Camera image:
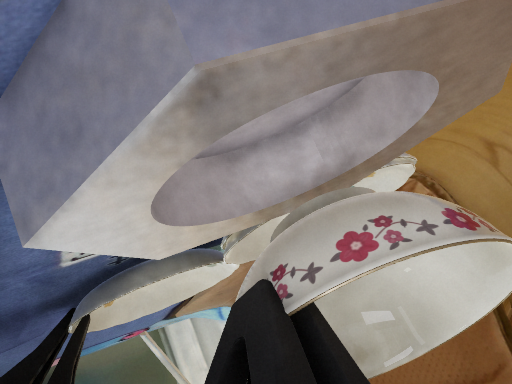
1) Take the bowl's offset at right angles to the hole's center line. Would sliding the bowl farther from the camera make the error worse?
Yes
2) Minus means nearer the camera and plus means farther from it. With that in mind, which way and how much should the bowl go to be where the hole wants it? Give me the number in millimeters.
-31.6 mm
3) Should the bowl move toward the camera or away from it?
toward
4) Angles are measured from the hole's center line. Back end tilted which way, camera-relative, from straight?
Toward the camera.
